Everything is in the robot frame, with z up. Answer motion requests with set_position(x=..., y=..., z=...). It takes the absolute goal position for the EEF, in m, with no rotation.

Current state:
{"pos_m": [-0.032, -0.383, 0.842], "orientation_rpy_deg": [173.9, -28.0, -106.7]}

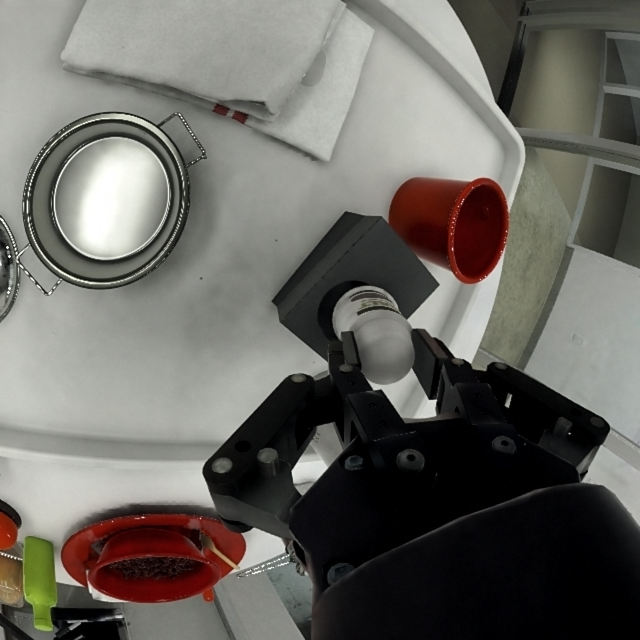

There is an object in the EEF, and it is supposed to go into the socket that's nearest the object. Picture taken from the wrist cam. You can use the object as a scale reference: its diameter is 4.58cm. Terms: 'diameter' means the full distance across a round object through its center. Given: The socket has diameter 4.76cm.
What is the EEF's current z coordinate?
0.842
